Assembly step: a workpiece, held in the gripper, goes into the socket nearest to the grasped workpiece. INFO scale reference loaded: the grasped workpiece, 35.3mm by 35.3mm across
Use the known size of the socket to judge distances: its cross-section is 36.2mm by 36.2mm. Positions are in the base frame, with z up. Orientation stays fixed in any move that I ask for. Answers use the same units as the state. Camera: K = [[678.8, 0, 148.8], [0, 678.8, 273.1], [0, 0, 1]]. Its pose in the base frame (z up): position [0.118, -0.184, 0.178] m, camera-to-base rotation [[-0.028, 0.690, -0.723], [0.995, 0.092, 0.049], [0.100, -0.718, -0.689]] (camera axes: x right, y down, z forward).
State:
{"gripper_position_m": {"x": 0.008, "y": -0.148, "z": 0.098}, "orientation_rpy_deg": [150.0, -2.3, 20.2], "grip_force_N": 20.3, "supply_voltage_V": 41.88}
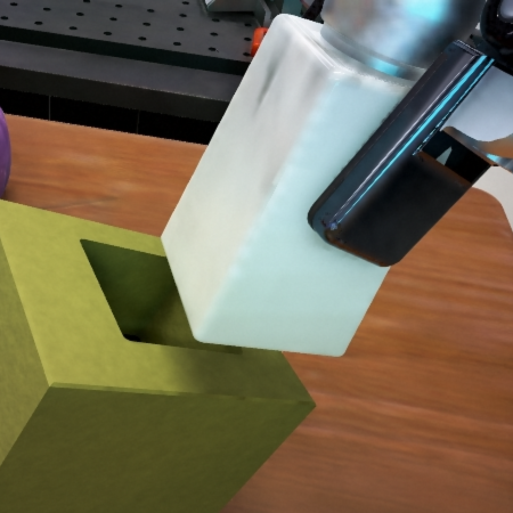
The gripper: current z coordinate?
0.098 m
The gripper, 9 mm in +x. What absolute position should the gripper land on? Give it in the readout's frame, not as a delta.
{"x": 0.017, "y": -0.148, "z": 0.098}
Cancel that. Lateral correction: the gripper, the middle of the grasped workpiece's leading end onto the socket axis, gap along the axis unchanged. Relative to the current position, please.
{"x": -0.015, "y": -0.011, "z": 0.002}
